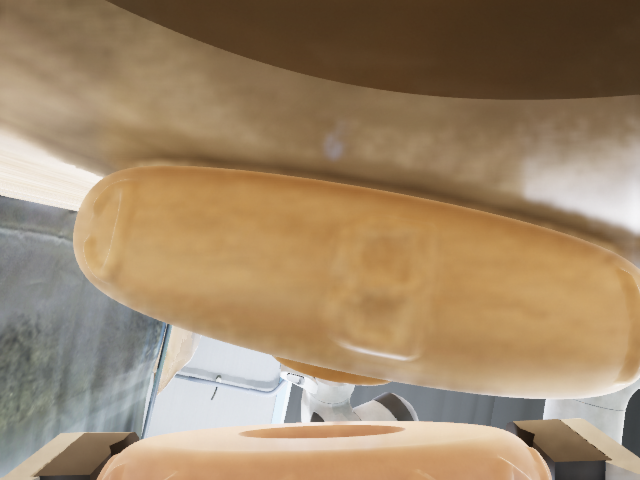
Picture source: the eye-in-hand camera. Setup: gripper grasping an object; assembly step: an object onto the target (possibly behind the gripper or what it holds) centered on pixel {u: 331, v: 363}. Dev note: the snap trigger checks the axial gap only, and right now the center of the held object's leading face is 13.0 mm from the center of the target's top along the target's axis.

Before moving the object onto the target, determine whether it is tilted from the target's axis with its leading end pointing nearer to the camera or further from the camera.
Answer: further

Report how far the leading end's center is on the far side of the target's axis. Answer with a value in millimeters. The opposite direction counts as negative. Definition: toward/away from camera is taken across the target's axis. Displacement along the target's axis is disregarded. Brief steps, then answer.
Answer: Leading end at (321, 430), target at (331, 363)
Gap along the axis ≈ 13.0 mm
Pushed straight on, it lands at (334, 364)
Its miss has a component of 0.3 px further from the camera
Scale that way ≈ 1.28 px/mm
Offset = 0.3 / 1.28 = 0.2 mm
Answer: +0.2

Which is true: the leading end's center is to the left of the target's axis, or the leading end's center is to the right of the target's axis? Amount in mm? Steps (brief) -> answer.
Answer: Leading end at (321, 430), target at (331, 363)
Gap along the axis ≈ 13.0 mm
Pushed straight on, it lands at (334, 364)
Its miss has a component of 2.5 px to the right
Scale that way ≈ 5.11 px/mm
Offset = 2.5 / 5.11 = 0.5 mm
Answer: 0.5 mm right

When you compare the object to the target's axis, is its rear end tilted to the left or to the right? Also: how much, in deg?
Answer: 13 degrees right
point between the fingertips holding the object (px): (322, 455)
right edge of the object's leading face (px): (502, 425)
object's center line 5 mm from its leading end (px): (322, 459)
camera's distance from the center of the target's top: 8.0 cm
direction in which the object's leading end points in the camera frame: [-0.03, -0.92, 0.38]
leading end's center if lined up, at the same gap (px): (319, 430)
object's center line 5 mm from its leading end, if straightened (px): (317, 456)
